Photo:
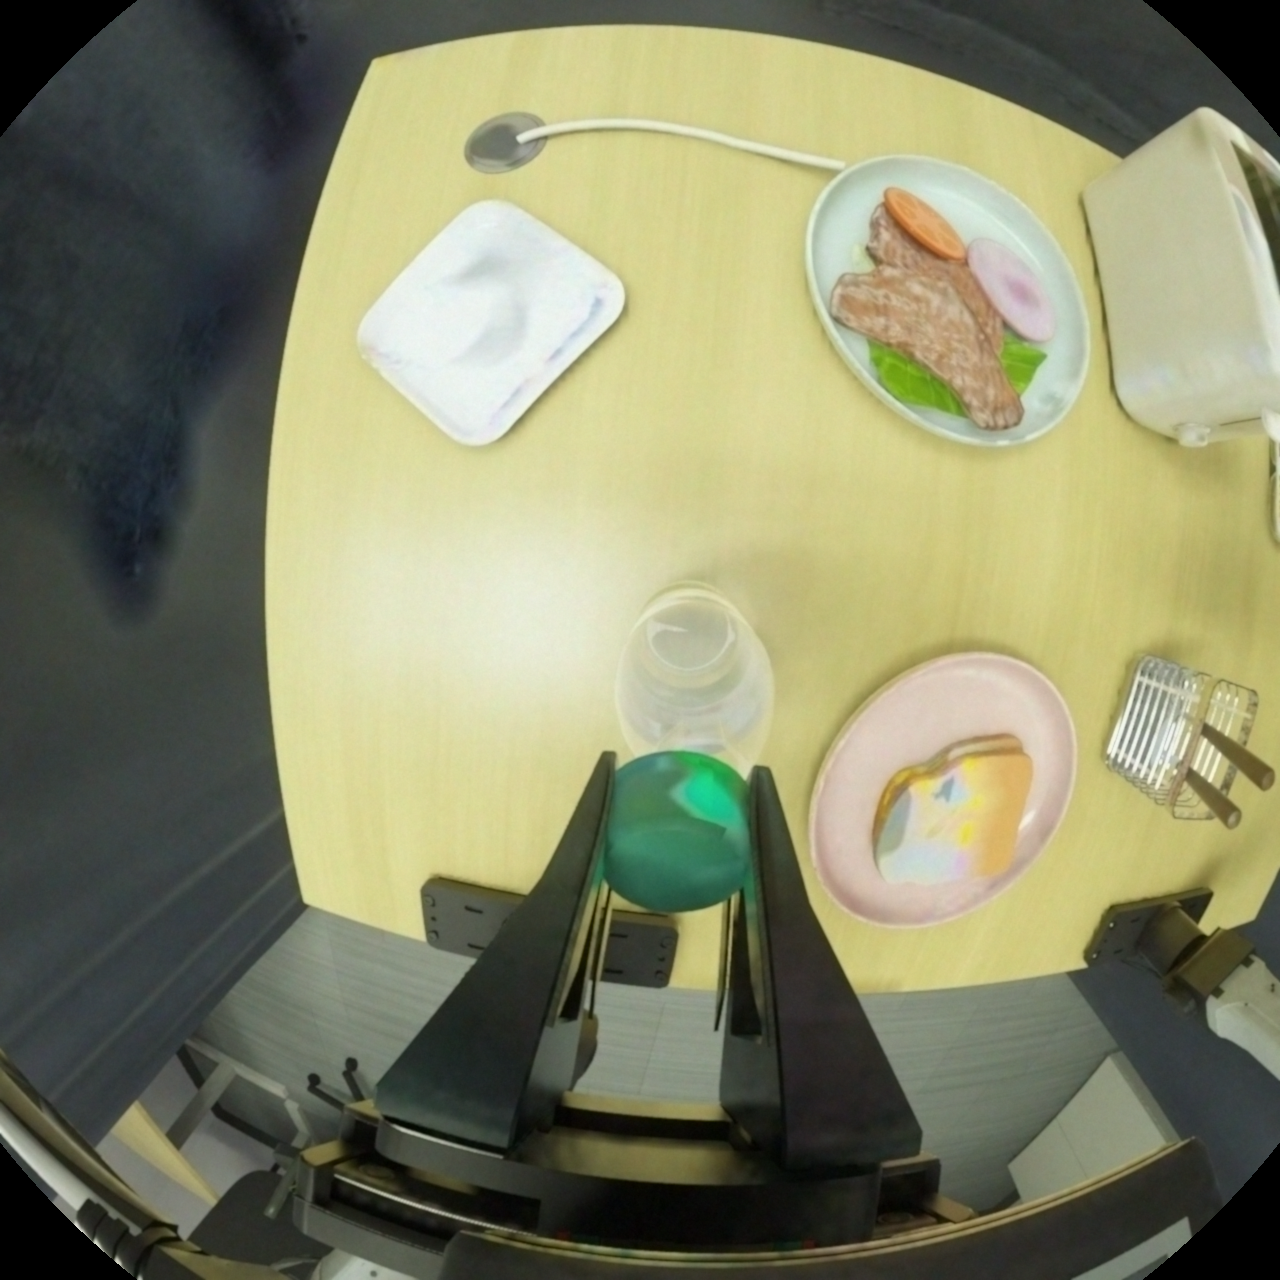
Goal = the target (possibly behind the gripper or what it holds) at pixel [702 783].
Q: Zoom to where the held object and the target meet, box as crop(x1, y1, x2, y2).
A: crop(520, 670, 760, 910)
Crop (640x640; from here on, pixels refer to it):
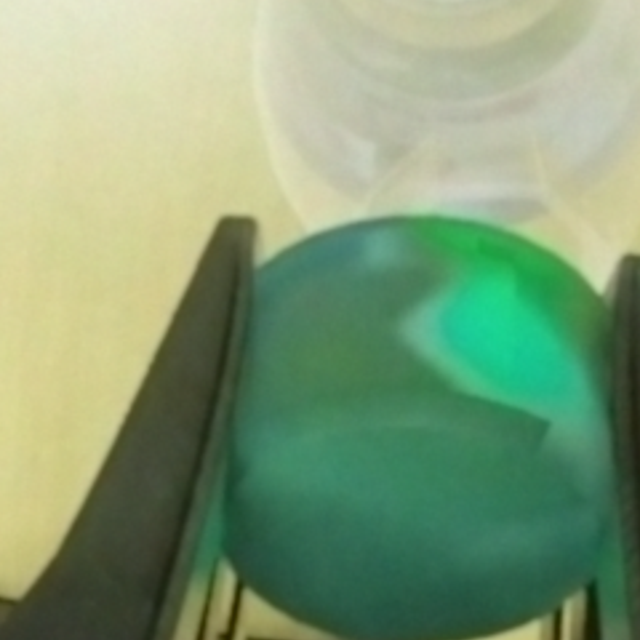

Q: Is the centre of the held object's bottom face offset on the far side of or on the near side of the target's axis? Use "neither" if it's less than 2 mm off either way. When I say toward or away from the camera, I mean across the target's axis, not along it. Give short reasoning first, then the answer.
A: Leading end at [419, 362], target at [486, 301]
Gap along the axis ≈ 17.1 mm
Pushed straight on, it lands at [420, 274]
Its miss has a component of 29.8 px to the near side
Scale that way ≈ 9.88 px/mm
Offset = 29.8 / 9.88 = 3.0 mm
So: Near side

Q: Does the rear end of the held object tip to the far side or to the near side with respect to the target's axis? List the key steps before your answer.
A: If it were straight, the held object would be seen about 28° from end-on
It's seen about 47° from end-on
Its rear end leans 47 - 28 = 19° to the far side, so its leading end points to the near side
So: Far side

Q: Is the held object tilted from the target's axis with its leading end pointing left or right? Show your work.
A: Leading end at [419, 362]
10 mm back along its center line: [414, 457]
If it were straight, that would be at [418, 425]
The difference has a component of 5.3 px left
At about 13.45 px/mm, that's 5.3 / 13.45 = 0.4 mm
Its rear end leans asin(0.4 / 10) = 2° that way, so its leading end points right
So: Right
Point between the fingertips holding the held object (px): [426, 285]
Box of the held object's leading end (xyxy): [221, 213, 617, 486]
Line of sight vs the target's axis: 26 degrees
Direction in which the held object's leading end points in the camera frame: [0.08, -0.49, 0.87]
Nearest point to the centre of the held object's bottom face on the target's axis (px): [493, 392]
